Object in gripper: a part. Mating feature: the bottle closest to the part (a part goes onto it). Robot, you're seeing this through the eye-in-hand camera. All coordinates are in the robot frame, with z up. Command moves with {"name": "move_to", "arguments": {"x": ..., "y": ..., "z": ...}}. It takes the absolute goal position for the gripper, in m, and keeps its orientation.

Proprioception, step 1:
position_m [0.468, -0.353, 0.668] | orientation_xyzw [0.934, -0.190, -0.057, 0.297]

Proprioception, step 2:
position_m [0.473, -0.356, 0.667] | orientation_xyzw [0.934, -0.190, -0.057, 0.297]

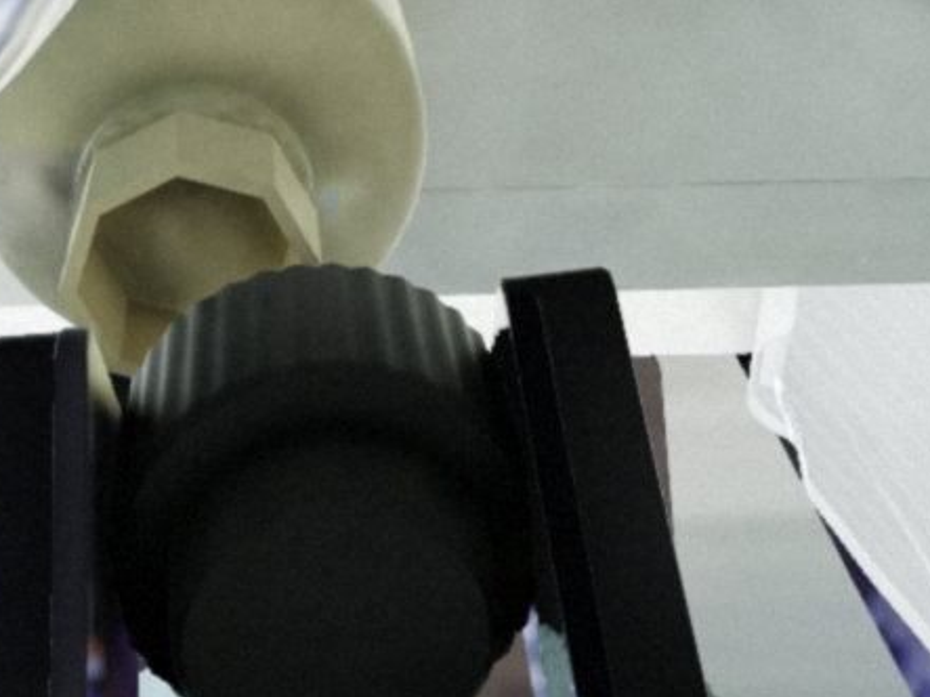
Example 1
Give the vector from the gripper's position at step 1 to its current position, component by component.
[0.005, -0.003, -0.001]
